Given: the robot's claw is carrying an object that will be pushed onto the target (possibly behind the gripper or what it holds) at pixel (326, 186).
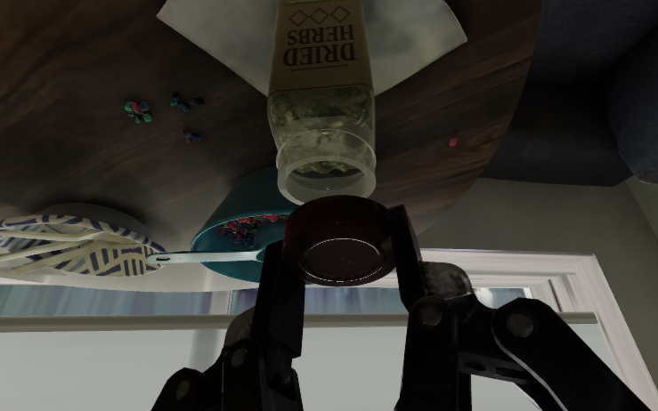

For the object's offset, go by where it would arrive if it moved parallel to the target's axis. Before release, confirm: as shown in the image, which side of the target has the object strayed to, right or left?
Right
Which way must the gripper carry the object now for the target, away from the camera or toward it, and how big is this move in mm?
Toward the camera, 12.4 mm.
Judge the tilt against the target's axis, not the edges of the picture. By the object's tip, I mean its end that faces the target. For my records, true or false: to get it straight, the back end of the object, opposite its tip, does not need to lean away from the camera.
False
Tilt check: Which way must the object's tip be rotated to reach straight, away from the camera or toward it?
The tip must be rotated 12° toward the camera.
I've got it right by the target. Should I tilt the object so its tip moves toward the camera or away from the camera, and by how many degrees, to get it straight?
Tip toward the camera, 12°
